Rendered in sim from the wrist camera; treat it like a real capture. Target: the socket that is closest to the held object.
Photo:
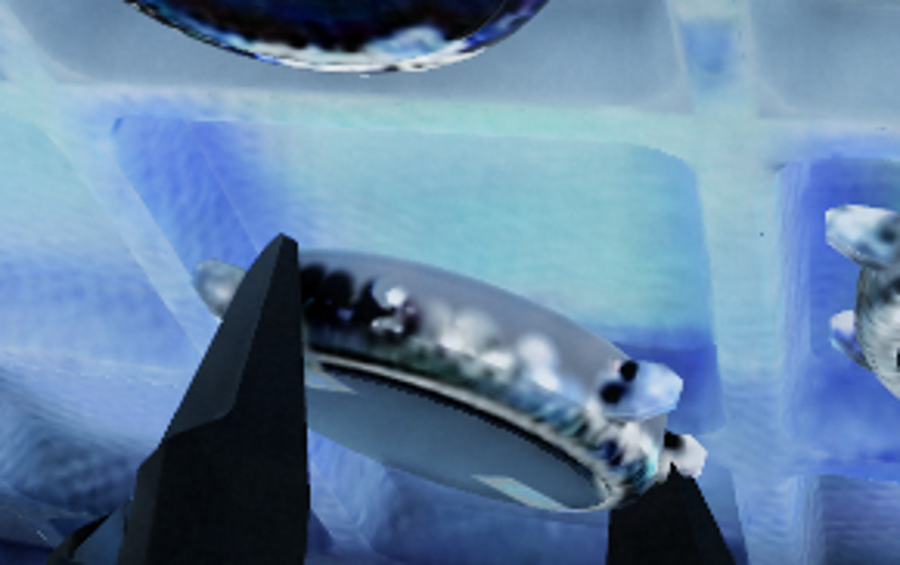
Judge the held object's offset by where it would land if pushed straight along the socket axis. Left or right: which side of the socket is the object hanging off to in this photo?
right
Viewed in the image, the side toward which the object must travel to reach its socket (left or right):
Left
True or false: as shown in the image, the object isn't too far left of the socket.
True
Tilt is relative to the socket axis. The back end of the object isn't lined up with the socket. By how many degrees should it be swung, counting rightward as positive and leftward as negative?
+6°
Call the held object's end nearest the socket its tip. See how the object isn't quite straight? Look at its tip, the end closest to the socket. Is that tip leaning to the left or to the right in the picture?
Right
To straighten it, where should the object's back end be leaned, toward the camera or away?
It should be leaned toward the camera.
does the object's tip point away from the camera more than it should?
no
